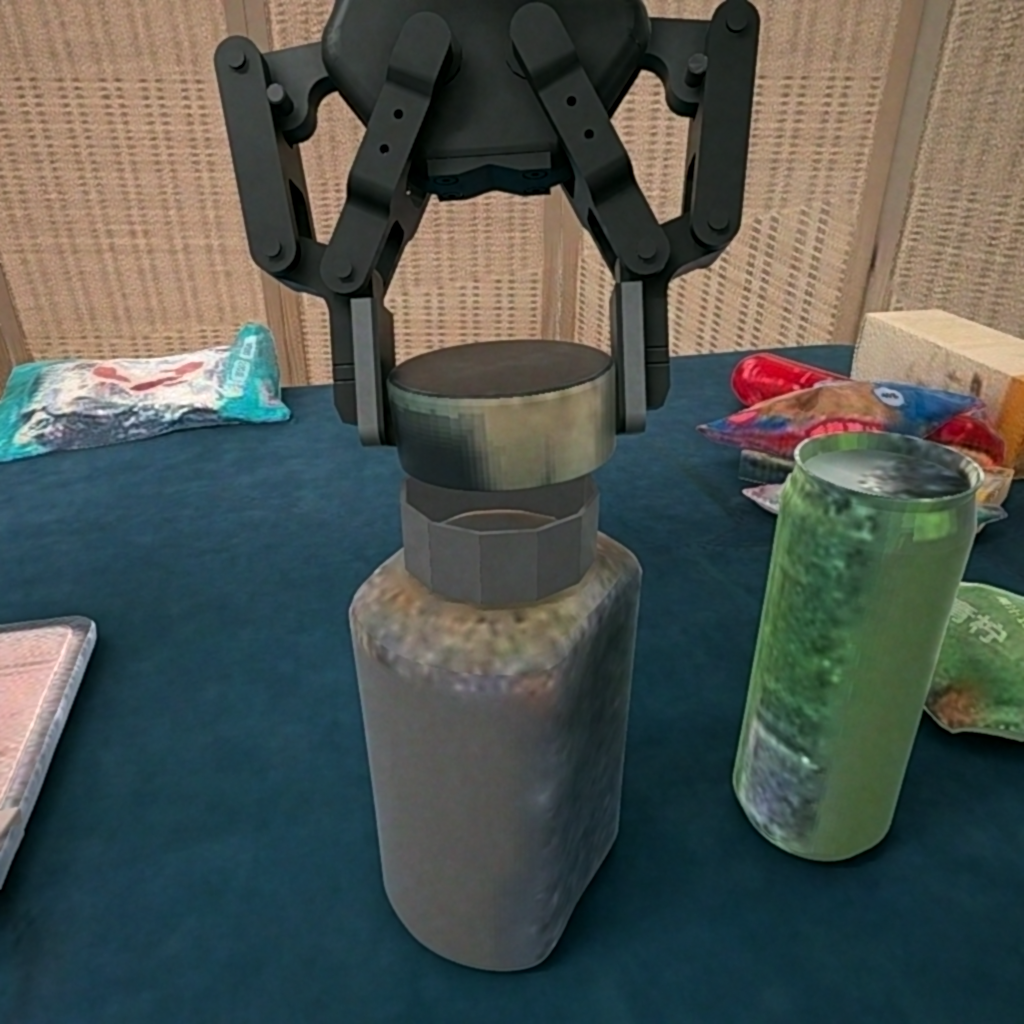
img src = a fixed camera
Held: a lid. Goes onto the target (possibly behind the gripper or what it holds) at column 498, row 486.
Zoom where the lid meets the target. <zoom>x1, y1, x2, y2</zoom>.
<zoom>350, 270, 740, 660</zoom>
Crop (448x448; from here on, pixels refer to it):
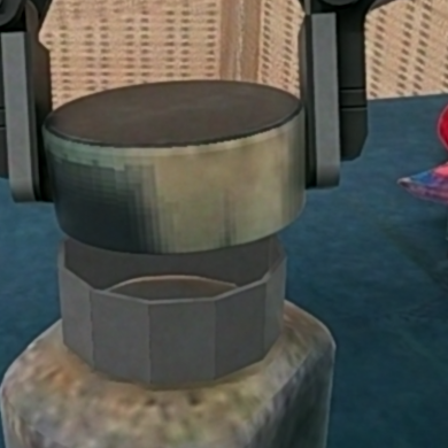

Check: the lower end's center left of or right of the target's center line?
right

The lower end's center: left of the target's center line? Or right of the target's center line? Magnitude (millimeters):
2.4 mm right

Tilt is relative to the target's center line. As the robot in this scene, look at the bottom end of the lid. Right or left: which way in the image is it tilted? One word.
right

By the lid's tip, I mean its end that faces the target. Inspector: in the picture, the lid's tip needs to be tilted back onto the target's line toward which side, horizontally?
Left

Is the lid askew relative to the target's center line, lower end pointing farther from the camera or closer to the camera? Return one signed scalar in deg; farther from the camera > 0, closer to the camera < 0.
-2.7

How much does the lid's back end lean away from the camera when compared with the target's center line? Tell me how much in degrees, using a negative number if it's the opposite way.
2.7

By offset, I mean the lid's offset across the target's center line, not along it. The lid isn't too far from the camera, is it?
Yes, it is.

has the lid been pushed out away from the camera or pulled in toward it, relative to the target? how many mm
pushed out away from the camera, 9.8 mm
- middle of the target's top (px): [170, 248]
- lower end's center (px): [180, 205]
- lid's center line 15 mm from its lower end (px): [176, 146]
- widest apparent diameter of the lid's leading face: 250 px
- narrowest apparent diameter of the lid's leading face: 87 px
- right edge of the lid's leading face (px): [304, 197]
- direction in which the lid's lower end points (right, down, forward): [0.07, 0.91, 0.42]

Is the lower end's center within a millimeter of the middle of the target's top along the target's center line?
no
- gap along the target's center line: 6.9 mm
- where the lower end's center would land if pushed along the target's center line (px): [180, 231]
